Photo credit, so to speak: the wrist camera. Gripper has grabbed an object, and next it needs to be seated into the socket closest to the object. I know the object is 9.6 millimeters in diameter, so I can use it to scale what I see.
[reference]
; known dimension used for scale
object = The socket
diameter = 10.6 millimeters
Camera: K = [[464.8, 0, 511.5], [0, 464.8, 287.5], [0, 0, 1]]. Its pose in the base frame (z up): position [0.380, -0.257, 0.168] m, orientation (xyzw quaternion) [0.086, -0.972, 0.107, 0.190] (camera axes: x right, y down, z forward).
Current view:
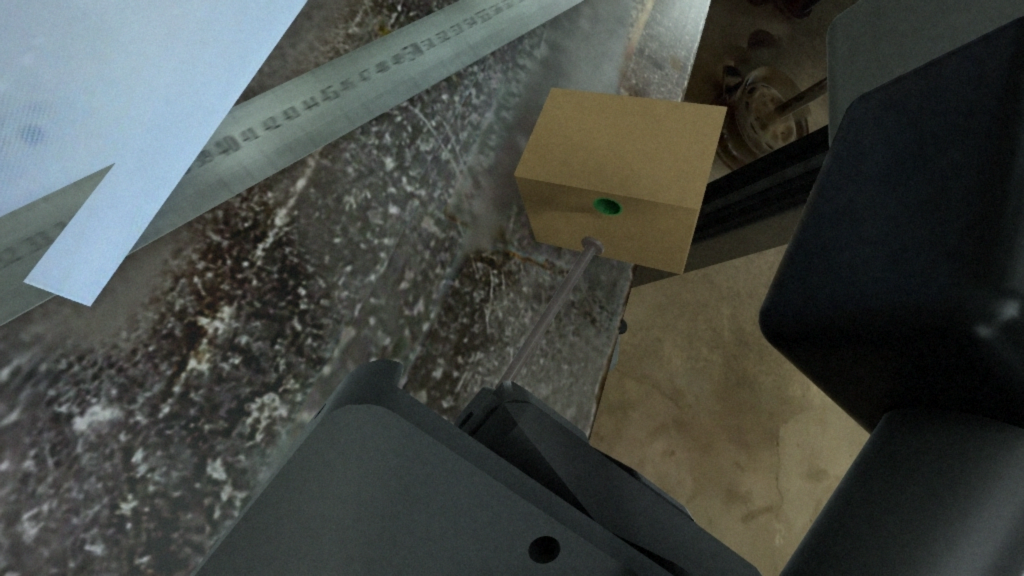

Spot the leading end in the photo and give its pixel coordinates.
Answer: [594, 242]
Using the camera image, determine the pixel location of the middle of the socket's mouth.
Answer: [607, 206]
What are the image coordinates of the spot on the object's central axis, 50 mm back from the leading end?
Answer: [528, 346]
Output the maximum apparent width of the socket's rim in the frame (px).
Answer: 26 px
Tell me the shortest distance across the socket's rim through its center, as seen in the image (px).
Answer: 14 px
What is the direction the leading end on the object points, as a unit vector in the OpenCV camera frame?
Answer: [0.53, -0.79, 0.31]
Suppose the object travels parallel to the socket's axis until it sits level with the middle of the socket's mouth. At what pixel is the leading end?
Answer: [606, 207]
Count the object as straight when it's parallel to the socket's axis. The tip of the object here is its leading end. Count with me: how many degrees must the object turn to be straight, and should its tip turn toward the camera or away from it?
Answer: 2 degrees, toward the camera.
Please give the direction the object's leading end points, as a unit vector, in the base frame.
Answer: [-0.43, -0.90, 0.06]
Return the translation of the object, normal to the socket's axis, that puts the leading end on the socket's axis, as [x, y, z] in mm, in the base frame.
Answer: [0.1, 0.0, 1.0]
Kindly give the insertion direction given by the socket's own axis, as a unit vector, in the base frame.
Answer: [-0.25, -0.97, 0.00]
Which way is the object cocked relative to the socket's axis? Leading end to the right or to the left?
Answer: right
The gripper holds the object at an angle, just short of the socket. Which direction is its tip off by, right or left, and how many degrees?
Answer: Right, 12 degrees
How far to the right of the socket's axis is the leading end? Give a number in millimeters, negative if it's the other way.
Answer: 0
